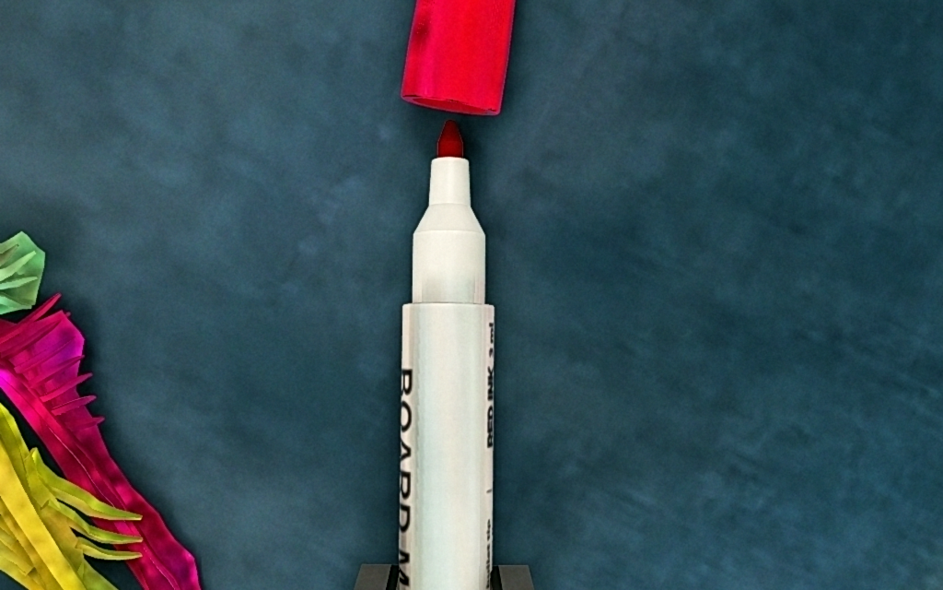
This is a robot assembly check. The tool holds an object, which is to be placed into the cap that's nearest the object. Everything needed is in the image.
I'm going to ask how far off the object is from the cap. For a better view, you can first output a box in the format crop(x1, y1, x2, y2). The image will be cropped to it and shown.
crop(330, 10, 580, 260)
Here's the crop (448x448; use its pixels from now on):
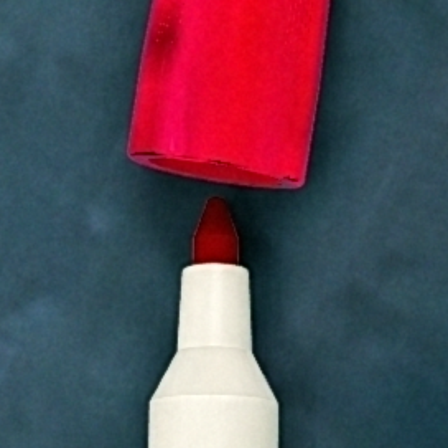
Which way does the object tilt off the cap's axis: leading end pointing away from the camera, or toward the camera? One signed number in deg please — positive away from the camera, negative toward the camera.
10
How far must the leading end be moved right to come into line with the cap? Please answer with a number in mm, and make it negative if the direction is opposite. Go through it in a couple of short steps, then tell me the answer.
Leading end at x=216, y=198, cap at x=215, y=172
Gap along the axis ≈ 2.1 mm
Pushed straight in, it lands at x=219, y=176
Its miss has a component of 5.0 px right
Scale that way ≈ 10.47 px/mm
Offset = 5.0 / 10.47 = 0.5 mm
=> -0.5
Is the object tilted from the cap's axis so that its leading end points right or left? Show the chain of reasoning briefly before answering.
Leading end at x=216, y=198
20 mm back along its center line: x=213, y=404
If it were straight, that would be at x=184, y=403
The difference has a component of 29.0 px right
At about 10.31 px/mm, that's 29.0 / 10.31 = 2.8 mm
Its rear end leans asin(2.8 / 20) = 8° that way, so its leading end points left
=> left
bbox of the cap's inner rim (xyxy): [148, 158, 282, 185]
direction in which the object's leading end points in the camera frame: [0.01, -1.00, 0.07]
